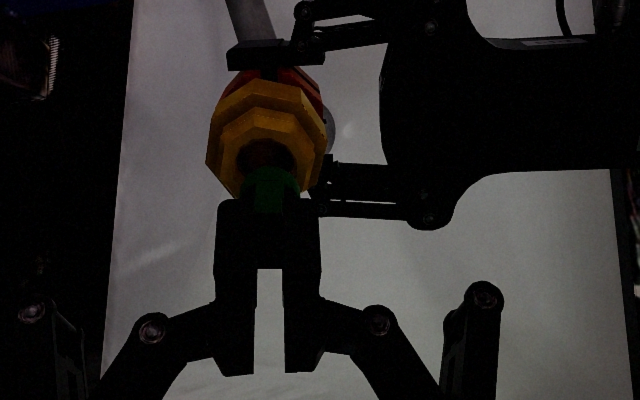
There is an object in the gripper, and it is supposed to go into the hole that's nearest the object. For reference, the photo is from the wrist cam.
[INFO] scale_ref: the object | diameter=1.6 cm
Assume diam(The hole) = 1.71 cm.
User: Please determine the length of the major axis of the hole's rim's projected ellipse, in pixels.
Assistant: 62 px
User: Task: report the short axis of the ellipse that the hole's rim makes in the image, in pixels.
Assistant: 56 px
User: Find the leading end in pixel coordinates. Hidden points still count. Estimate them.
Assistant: [270, 189]
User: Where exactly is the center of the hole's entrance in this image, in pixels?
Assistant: [264, 168]
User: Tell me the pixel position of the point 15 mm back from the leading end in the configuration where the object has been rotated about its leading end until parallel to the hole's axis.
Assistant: [268, 216]
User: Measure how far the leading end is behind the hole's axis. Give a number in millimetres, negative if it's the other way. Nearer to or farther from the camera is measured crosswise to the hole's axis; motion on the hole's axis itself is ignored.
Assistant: 3
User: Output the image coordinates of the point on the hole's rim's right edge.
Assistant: [295, 171]
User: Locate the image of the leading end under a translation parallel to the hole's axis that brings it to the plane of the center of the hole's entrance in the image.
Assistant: [271, 177]
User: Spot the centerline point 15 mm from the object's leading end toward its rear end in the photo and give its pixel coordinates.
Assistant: [269, 216]
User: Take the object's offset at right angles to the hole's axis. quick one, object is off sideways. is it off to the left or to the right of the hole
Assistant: to the right
